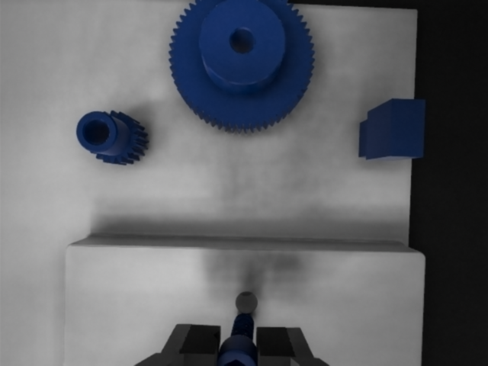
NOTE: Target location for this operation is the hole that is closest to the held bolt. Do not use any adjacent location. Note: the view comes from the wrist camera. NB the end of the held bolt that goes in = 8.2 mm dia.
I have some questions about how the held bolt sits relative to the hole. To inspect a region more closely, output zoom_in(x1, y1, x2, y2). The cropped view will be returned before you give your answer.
zoom_in(180, 256, 290, 366)
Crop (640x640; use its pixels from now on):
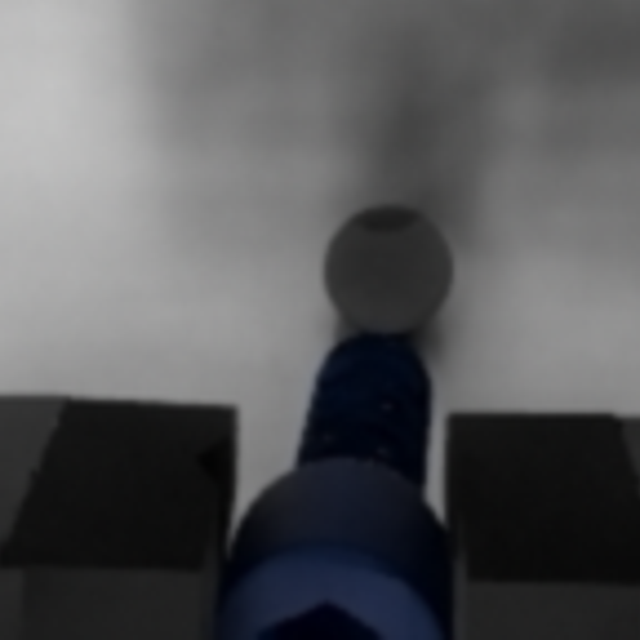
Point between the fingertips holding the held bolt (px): x=339, y=518
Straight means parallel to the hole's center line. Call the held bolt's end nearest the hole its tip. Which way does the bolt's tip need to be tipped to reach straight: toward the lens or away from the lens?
Toward the lens, by 6°.
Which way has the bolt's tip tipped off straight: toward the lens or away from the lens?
Away from the lens, by 6°.
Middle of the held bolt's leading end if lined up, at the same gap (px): x=389, y=280
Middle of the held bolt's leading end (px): x=374, y=389
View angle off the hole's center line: 29°
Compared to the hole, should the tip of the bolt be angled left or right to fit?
Left.
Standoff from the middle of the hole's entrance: 1.4 mm
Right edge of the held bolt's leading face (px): x=433, y=389
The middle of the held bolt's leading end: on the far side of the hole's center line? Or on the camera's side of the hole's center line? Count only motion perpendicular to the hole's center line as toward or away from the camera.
Far side
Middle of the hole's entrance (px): x=388, y=270
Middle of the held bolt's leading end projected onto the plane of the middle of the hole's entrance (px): x=373, y=377
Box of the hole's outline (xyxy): [325, 207, 452, 333]
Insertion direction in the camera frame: [-0.02, -0.01, 1.00]
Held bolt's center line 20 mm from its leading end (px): x=343, y=577
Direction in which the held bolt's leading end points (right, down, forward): [0.08, 0.09, 0.99]
